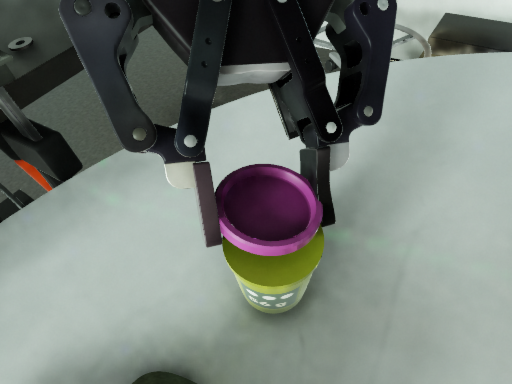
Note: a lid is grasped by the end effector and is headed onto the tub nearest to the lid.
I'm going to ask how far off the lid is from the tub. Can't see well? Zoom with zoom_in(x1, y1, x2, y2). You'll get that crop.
zoom_in(160, 90, 410, 340)
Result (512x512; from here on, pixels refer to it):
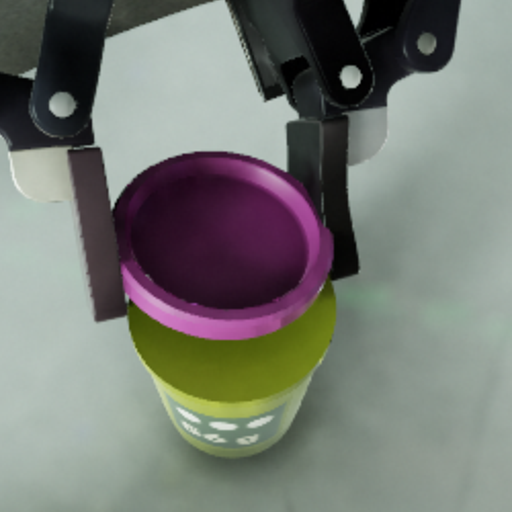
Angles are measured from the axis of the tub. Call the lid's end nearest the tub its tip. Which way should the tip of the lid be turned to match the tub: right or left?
Right
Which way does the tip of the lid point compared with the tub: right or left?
Left
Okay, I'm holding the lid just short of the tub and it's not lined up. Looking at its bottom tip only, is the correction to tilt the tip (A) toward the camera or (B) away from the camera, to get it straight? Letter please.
B
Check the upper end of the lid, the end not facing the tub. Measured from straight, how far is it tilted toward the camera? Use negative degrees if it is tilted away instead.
-2°
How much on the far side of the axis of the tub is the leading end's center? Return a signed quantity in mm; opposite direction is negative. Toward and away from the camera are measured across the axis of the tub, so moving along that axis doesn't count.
12.2
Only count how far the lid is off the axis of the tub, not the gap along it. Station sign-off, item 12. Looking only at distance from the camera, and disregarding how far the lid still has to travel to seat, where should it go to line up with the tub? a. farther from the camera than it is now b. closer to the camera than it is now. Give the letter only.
b
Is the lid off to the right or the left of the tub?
It's off to the left.
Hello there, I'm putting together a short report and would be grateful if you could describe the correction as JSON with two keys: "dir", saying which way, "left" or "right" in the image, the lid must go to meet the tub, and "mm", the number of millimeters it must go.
{"dir": "right", "mm": 1.4}
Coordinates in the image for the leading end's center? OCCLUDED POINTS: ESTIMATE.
(218, 244)
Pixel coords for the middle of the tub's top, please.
(230, 301)
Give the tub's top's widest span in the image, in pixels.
209 px
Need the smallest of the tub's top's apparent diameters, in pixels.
183 px
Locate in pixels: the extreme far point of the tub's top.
(222, 218)
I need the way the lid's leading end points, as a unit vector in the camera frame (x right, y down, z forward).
[-0.08, 0.66, 0.75]
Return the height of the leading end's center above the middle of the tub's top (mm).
5.2 mm
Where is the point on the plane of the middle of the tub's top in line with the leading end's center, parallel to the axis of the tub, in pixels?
(220, 257)
